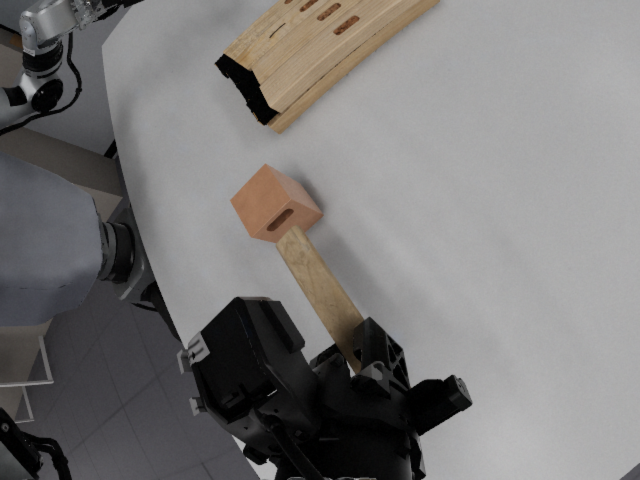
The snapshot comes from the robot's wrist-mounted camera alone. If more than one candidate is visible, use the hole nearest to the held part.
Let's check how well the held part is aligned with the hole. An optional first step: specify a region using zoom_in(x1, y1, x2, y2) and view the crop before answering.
zoom_in(210, 190, 370, 350)
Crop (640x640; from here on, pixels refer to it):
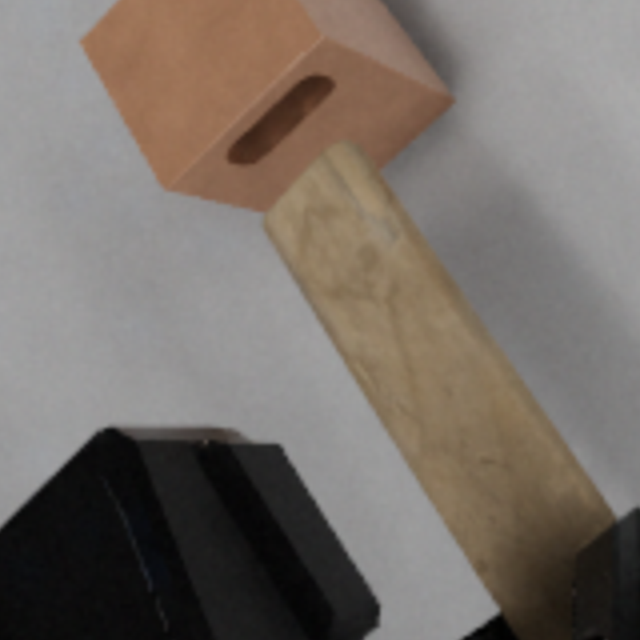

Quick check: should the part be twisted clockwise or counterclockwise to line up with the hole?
clockwise

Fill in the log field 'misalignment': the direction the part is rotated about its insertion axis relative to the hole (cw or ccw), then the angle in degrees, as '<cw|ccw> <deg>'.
ccw 6

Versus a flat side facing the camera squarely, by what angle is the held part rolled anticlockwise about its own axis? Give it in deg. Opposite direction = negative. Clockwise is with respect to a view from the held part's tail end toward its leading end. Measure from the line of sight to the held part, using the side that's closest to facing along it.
27

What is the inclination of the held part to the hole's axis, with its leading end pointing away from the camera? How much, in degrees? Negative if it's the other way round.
5

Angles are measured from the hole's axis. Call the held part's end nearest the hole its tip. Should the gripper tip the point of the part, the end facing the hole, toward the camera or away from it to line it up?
Toward the camera

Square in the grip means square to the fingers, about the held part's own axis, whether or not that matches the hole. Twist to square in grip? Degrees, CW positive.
+6°

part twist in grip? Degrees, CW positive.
-6°

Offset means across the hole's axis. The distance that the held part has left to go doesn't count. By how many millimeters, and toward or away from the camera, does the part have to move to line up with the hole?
5 mm away from the camera.
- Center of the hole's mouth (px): (280, 121)
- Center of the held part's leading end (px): (310, 184)
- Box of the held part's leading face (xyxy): [259, 137, 361, 229]
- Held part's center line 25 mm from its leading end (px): (376, 288)
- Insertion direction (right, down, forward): [-0.54, -0.75, 0.38]

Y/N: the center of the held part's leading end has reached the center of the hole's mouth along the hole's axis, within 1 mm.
No
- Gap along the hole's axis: 18 mm
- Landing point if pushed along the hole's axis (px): (264, 115)
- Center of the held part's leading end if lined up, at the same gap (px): (325, 189)
